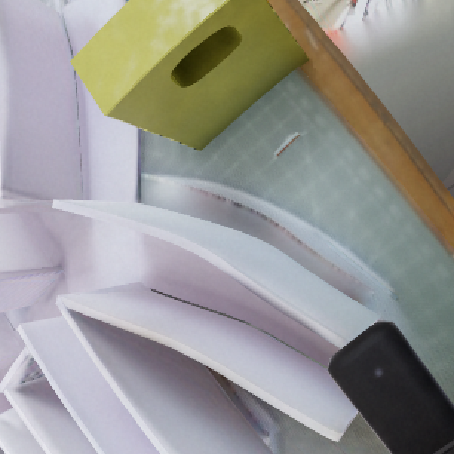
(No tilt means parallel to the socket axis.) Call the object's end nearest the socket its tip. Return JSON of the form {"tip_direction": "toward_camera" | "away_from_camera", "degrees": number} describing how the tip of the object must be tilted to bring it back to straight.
{"tip_direction": "toward_camera", "degrees": 4}

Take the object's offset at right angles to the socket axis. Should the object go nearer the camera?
No

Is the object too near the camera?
Yes

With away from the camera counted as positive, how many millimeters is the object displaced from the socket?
-2.1 mm

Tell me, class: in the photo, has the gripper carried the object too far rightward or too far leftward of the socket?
It has carried it too far leftward.

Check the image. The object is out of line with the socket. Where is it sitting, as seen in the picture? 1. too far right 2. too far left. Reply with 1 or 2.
2
